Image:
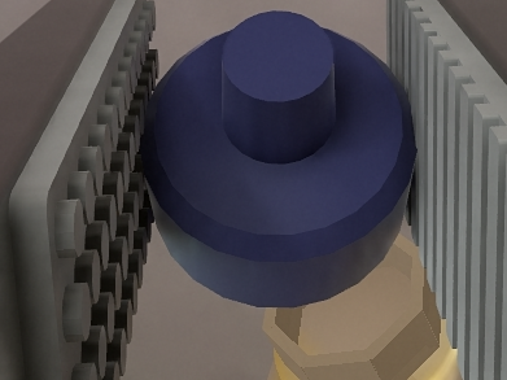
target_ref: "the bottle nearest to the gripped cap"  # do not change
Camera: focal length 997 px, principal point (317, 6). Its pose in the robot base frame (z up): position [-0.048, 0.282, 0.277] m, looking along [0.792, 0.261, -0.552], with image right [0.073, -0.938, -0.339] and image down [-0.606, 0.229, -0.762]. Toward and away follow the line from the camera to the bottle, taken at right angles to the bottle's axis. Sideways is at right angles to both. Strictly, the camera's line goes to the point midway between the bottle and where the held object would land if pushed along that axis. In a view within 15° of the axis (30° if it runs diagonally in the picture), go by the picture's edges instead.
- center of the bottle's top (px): (344, 289)
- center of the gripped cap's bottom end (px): (280, 184)
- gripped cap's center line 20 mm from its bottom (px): (278, 68)
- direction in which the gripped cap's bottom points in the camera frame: [-0.02, 0.62, 0.79]
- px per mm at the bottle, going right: 9.0
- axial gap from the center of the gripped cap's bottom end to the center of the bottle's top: 20.3 mm
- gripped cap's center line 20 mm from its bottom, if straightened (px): (197, 31)
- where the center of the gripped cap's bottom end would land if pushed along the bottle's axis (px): (347, 308)

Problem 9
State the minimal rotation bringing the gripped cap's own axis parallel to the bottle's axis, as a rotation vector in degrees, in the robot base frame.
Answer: [-22, 15, 0]

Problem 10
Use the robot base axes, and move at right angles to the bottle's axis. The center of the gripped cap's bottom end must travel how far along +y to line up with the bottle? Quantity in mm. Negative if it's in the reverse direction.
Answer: 0.5

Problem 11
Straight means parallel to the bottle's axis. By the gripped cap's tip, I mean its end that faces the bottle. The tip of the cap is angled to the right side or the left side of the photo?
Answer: It is angled to the left side.

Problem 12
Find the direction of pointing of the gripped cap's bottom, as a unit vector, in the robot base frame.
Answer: [0.25, 0.37, -0.90]

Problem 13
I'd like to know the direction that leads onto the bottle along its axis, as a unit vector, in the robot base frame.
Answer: [0.00, 0.00, -1.00]

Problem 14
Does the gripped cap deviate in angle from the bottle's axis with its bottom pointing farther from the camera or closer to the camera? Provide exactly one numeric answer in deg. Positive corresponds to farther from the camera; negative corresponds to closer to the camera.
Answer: 23

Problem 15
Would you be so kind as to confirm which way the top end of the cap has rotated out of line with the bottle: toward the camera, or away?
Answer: Toward

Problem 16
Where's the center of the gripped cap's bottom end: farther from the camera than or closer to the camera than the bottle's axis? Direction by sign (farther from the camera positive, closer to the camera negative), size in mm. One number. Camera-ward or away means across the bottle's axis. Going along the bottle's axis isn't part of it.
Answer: -2.4

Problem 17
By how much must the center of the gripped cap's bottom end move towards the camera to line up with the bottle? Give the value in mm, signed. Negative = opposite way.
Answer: -2.4
